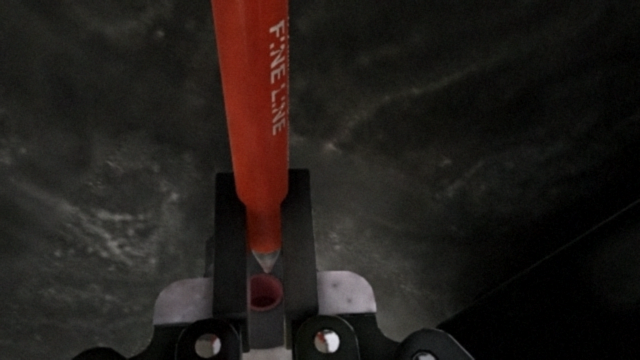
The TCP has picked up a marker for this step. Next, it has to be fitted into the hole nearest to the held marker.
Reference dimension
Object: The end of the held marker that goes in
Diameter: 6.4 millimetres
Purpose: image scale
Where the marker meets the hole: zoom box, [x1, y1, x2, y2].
[190, 200, 350, 360]
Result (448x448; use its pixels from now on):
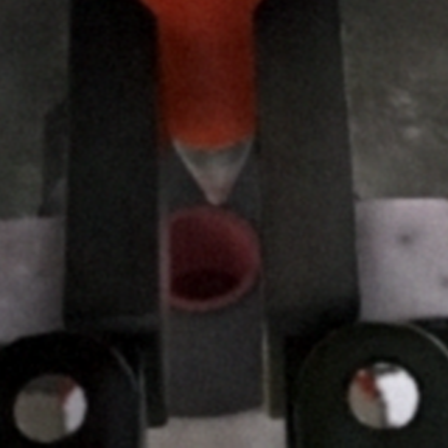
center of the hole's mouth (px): [200, 256]
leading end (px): [217, 199]
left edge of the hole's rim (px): [149, 260]
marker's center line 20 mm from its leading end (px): [211, 105]
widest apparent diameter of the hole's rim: 102 px
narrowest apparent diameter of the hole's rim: 86 px
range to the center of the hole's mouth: 18.3 cm
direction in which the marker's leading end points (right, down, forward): [-0.04, 0.57, 0.82]
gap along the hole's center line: 10.6 mm
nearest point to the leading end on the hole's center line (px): [197, 201]
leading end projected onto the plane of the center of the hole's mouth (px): [220, 254]
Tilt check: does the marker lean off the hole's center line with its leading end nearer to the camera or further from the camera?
further
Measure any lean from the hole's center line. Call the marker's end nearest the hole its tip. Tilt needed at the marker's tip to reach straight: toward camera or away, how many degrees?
Toward, 8°
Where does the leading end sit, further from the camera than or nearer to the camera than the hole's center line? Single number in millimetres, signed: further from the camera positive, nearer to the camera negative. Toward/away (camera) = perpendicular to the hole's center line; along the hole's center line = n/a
0.0
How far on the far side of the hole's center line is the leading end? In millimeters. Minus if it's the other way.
0.0
